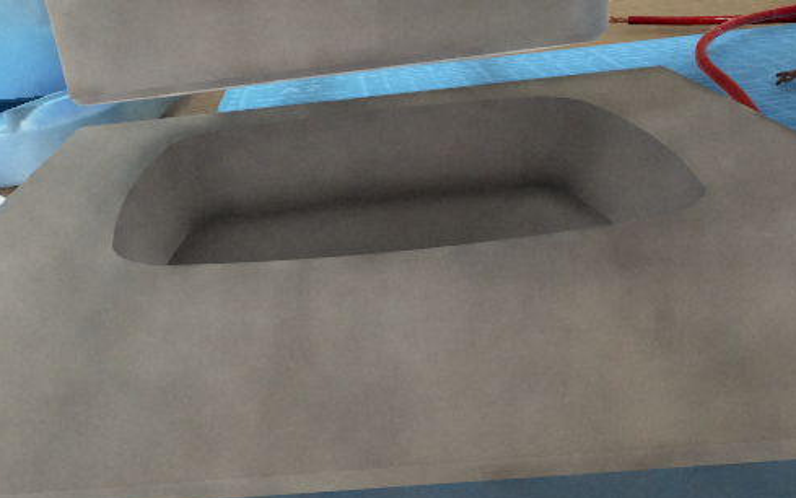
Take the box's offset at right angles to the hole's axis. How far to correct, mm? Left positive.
-7.7 mm
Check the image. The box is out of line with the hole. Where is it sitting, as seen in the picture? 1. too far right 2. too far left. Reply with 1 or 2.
2
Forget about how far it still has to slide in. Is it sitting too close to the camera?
No
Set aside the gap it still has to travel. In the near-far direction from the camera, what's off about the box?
It's too far from the camera.
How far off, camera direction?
14.1 mm too far from the camera.
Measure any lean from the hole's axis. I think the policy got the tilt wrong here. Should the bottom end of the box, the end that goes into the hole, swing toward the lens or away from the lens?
away
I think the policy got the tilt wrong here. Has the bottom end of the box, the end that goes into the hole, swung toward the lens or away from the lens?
toward
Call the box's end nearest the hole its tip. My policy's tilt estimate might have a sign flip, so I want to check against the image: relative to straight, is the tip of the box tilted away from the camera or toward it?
The tip is tilted toward the camera.
